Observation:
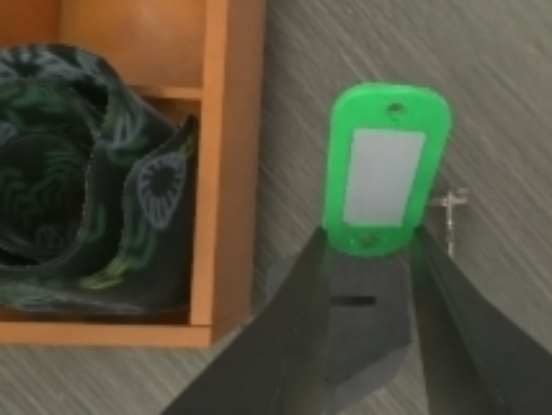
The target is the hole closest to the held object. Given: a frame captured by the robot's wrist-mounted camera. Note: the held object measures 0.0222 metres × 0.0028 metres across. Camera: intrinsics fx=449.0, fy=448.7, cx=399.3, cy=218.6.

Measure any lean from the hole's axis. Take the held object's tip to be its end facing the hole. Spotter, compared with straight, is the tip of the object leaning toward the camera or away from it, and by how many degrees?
Toward the camera, 2°

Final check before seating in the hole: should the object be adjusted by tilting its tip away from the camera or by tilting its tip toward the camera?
It should be adjusted by tilting its tip 2° away from the camera.

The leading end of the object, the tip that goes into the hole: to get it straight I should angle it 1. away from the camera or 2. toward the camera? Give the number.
1

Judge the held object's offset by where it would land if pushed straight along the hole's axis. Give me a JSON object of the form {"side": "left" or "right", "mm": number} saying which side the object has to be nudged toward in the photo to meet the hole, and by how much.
{"side": "left", "mm": 5.3}

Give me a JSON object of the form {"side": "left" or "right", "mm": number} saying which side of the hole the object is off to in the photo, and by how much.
{"side": "right", "mm": 5.3}

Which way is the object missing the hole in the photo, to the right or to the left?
It's missing it to the right.
